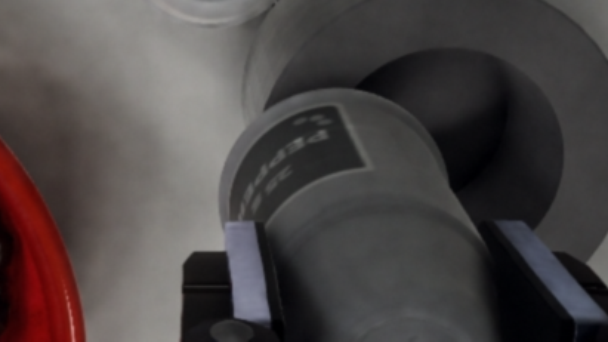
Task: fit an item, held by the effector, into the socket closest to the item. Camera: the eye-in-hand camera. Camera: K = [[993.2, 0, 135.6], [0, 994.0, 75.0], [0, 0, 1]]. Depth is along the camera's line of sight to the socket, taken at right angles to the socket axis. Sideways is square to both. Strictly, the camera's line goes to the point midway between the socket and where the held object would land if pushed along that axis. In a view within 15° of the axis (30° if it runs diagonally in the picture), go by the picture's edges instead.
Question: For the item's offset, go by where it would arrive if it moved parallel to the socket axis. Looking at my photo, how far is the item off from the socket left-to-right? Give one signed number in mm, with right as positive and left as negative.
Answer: -22.9 mm
